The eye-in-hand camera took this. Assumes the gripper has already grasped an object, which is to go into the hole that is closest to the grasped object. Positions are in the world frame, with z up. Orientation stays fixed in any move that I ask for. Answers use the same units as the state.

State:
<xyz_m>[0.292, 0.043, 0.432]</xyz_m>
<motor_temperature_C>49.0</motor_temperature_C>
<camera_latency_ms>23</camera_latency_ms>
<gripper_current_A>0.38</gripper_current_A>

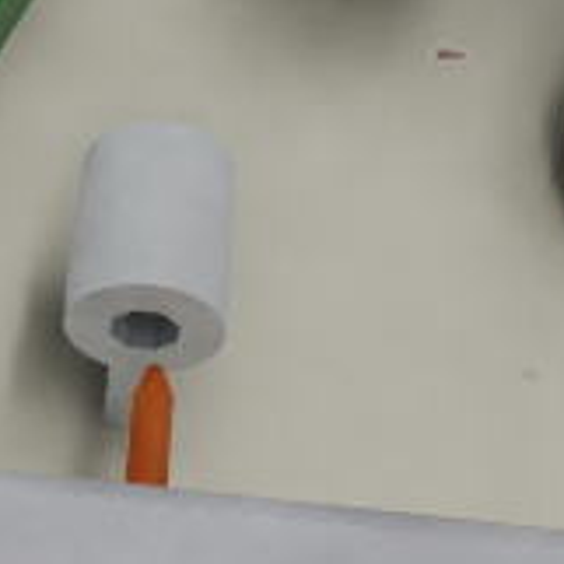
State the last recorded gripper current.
0.38 A
